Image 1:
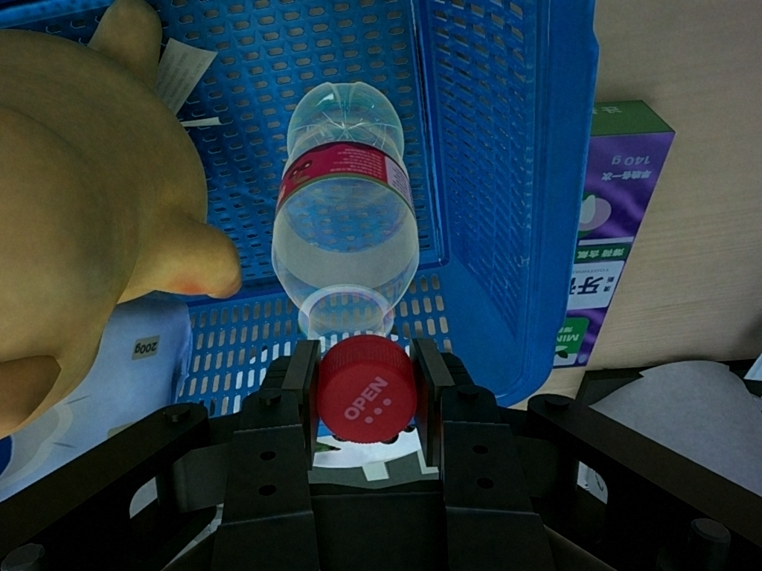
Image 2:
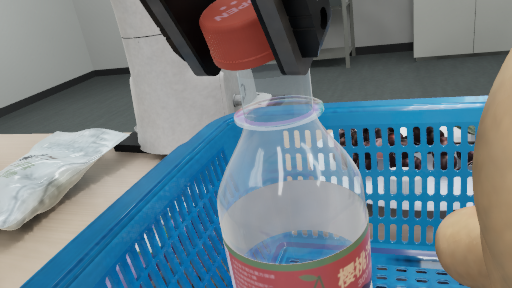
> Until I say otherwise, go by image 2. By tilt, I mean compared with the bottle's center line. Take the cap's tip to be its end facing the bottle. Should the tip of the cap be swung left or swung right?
It should be swung left.

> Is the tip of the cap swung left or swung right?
It's swung right.

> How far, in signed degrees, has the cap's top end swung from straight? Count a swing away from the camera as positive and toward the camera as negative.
-18°

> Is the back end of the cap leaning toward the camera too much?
Yes

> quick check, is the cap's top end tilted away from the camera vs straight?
no

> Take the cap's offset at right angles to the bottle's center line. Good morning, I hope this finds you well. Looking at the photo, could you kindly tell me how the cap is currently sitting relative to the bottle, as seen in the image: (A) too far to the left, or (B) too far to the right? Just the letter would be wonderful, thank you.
A

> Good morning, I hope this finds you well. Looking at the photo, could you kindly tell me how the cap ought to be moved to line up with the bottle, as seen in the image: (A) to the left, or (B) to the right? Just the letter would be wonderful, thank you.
B

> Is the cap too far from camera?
Yes
